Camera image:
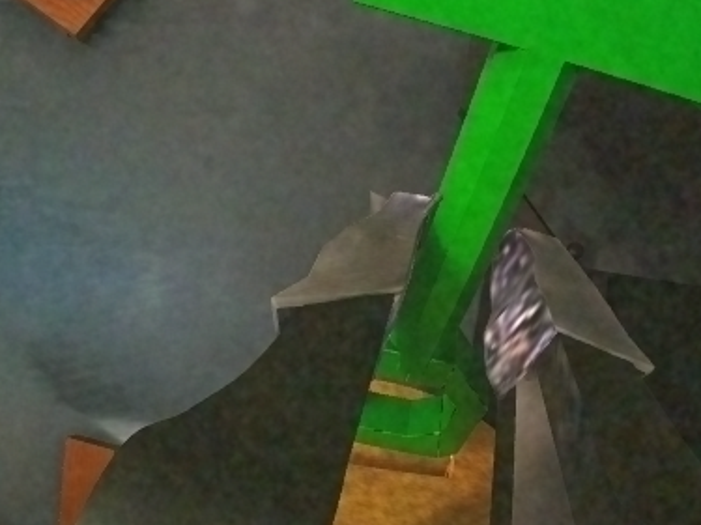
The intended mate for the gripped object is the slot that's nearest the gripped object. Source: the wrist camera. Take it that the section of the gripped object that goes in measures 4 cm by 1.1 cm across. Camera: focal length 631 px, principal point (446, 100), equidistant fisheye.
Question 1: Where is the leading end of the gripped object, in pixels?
(377, 428)
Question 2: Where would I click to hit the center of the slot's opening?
(380, 455)
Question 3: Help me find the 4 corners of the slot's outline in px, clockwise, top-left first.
(307, 429), (452, 452), (456, 478), (302, 455)
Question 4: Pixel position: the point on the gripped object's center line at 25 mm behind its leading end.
(399, 380)
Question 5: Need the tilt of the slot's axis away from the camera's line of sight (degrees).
53
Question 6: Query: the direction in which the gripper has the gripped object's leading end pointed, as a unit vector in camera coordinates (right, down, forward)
[-0.27, 0.82, 0.51]
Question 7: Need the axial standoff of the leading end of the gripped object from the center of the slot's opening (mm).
12.3
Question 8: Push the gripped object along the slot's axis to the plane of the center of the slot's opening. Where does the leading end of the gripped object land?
(369, 464)
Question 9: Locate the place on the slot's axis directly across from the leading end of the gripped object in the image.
(388, 420)
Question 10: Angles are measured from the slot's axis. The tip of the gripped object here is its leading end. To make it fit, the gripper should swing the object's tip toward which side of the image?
Right
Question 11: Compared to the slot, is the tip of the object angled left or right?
Left.
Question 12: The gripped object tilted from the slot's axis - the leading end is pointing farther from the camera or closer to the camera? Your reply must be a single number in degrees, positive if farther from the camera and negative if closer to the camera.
+26
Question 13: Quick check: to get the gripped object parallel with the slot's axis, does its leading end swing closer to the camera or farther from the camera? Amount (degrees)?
26° closer
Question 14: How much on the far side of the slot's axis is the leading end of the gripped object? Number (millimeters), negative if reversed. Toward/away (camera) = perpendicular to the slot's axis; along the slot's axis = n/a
-5.0
